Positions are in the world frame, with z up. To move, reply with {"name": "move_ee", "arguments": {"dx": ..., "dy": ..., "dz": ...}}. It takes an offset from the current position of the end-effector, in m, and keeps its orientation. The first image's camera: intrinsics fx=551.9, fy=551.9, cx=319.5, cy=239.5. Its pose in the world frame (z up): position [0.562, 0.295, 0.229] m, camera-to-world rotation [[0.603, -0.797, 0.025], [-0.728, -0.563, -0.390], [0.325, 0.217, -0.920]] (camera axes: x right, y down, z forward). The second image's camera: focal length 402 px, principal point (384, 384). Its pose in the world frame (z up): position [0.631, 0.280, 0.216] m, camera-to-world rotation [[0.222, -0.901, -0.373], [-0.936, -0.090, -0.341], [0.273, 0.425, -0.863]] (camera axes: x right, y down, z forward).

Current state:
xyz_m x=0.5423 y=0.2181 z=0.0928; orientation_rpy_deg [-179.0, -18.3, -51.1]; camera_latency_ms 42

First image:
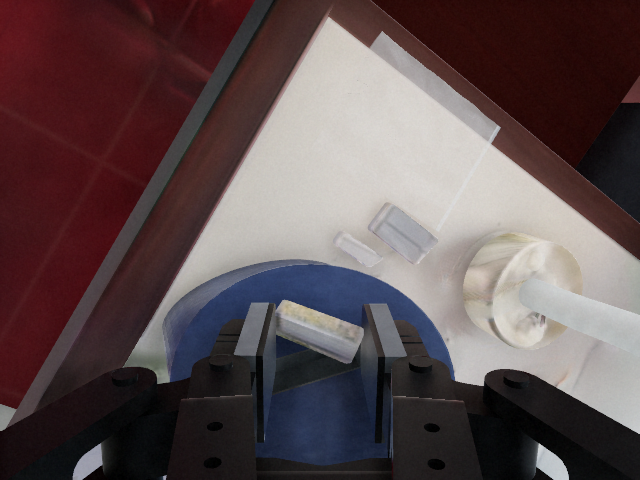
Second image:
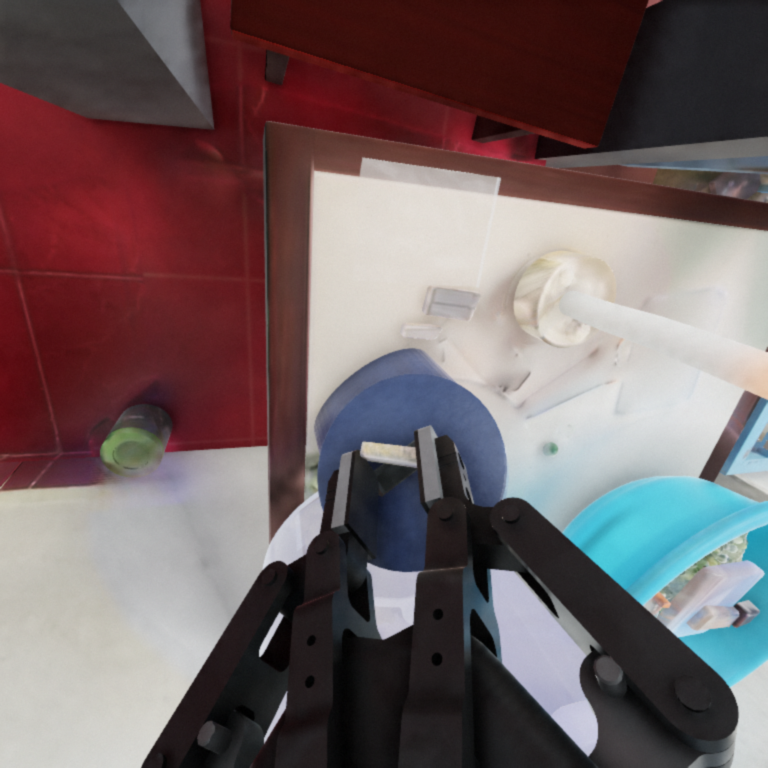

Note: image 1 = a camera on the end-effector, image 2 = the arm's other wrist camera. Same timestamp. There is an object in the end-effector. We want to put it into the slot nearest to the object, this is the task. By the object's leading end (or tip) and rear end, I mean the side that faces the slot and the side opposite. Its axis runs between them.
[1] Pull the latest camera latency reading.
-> 42 ms

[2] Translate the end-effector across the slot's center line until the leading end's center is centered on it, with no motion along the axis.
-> {"name": "move_ee", "arguments": {"dx": -0.0001, "dy": 0.0000, "dz": 0.0001}}
